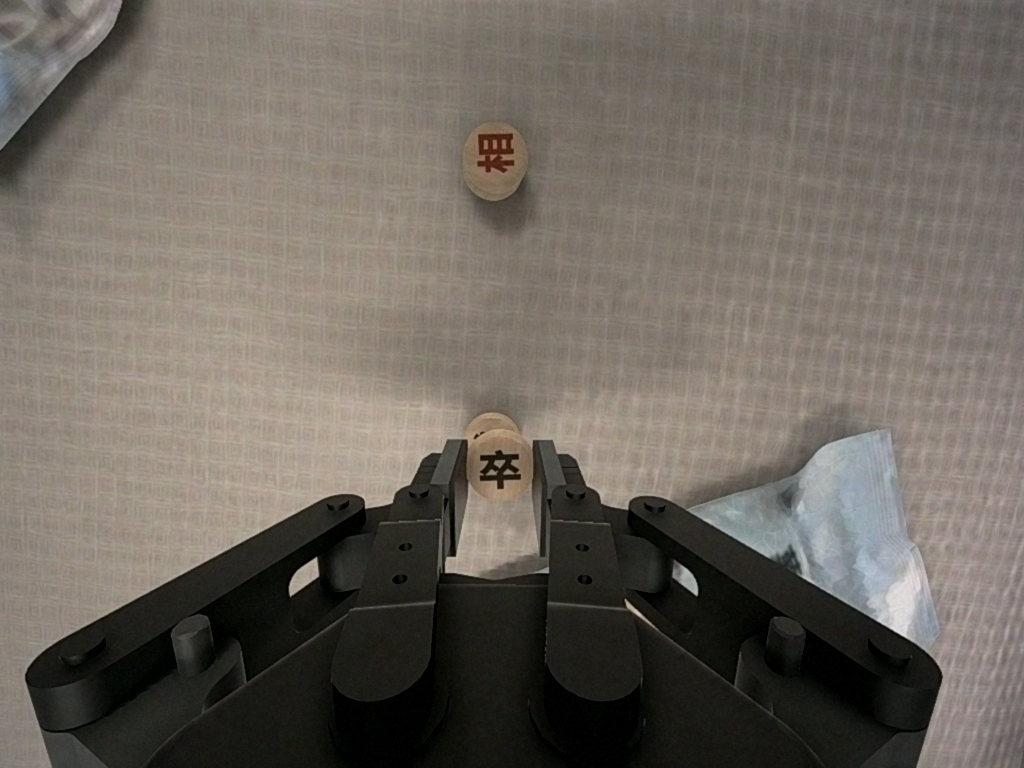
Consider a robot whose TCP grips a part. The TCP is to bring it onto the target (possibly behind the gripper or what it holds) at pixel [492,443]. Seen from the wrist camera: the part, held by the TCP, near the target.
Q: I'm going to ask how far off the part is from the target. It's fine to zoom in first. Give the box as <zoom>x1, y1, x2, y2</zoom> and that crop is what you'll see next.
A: <zoom>410, 370, 550, 510</zoom>
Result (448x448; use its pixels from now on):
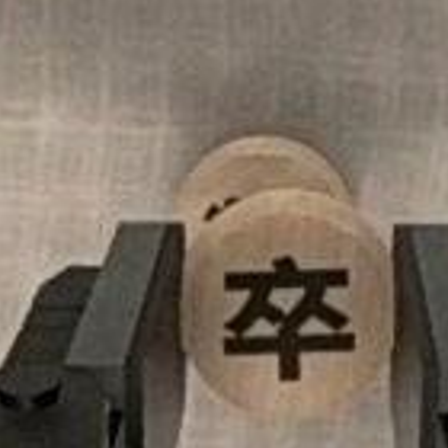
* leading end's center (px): (289, 287)
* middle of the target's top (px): (263, 236)
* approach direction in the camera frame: [-0.03, -0.13, 0.99]
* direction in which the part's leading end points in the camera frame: [-0.01, -0.15, 0.99]
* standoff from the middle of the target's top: 30.5 mm
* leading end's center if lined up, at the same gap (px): (259, 307)
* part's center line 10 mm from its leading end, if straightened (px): (290, 315)
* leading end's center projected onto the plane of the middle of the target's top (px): (288, 218)

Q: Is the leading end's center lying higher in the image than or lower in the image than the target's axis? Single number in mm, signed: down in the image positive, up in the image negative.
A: -2.4

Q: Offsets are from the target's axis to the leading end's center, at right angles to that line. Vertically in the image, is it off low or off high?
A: High

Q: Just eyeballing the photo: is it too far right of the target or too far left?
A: It's too far right.

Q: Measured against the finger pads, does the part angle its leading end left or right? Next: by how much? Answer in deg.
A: 0°
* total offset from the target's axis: 4.1 mm
